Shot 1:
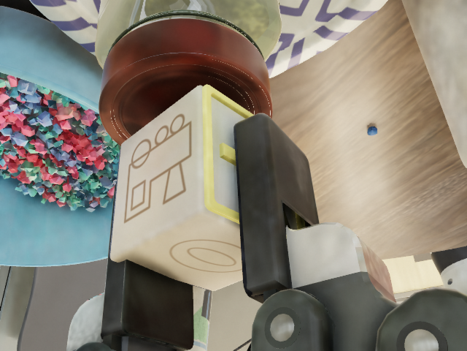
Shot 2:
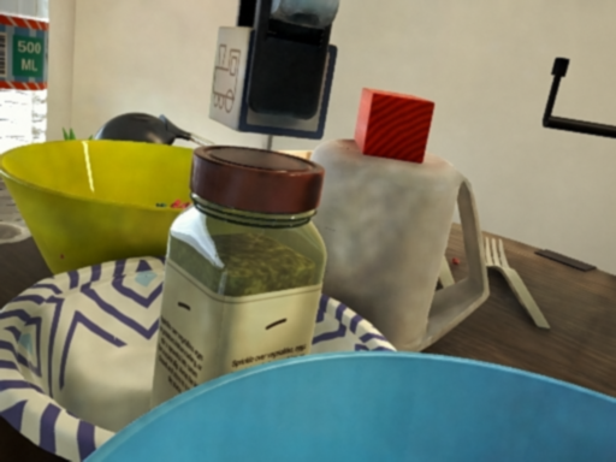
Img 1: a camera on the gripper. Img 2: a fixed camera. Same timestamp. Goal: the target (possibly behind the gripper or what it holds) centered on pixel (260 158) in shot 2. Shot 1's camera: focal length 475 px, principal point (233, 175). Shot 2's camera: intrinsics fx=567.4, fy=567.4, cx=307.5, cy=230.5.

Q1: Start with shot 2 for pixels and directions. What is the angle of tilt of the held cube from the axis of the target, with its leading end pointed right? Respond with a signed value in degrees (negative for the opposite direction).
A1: -1
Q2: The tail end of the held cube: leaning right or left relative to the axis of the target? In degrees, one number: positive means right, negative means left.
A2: 1
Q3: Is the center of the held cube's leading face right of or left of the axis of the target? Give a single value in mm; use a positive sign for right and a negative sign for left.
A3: -0.2
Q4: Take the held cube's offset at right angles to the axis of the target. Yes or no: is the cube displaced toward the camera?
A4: No
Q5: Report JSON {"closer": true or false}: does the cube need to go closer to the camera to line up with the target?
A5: {"closer": true}
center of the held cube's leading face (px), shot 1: (207, 141)
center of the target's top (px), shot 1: (187, 119)
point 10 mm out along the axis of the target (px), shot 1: (186, 151)
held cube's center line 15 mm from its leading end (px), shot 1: (208, 195)
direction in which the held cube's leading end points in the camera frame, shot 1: [-0.05, -0.84, 0.55]
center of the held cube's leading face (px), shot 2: (263, 129)
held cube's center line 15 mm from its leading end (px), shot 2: (269, 83)
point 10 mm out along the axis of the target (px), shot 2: (264, 127)
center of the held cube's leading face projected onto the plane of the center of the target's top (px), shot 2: (259, 155)
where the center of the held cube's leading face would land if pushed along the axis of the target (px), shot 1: (206, 113)
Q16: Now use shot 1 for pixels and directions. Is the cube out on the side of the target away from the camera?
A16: No
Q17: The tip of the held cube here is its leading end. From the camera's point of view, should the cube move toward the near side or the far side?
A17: Toward the far side.
